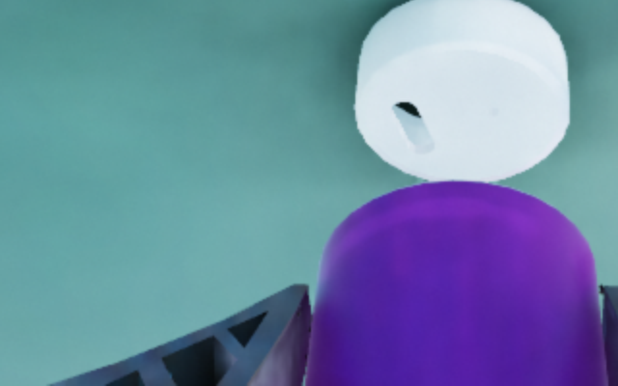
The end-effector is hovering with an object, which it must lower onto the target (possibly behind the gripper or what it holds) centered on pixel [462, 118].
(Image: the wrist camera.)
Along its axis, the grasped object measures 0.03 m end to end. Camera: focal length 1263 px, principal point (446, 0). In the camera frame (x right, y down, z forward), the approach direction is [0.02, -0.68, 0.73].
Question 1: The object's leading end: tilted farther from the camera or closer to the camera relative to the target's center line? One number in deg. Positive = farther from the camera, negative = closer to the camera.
5
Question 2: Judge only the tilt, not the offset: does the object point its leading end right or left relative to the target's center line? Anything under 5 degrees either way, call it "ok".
ok
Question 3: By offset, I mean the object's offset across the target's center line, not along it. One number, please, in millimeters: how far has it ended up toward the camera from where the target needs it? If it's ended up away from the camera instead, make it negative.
-4.1 mm
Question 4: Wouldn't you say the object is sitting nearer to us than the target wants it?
No
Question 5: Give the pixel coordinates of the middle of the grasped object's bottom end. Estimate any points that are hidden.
(457, 275)
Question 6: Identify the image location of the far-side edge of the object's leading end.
(456, 361)
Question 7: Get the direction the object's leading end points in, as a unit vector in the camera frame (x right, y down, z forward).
[0.01, -0.61, 0.79]
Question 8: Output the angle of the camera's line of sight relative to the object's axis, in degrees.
50 degrees
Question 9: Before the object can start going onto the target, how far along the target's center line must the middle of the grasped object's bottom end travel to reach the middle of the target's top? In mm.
17.1 mm
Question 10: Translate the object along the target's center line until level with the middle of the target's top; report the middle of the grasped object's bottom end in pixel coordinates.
(458, 143)
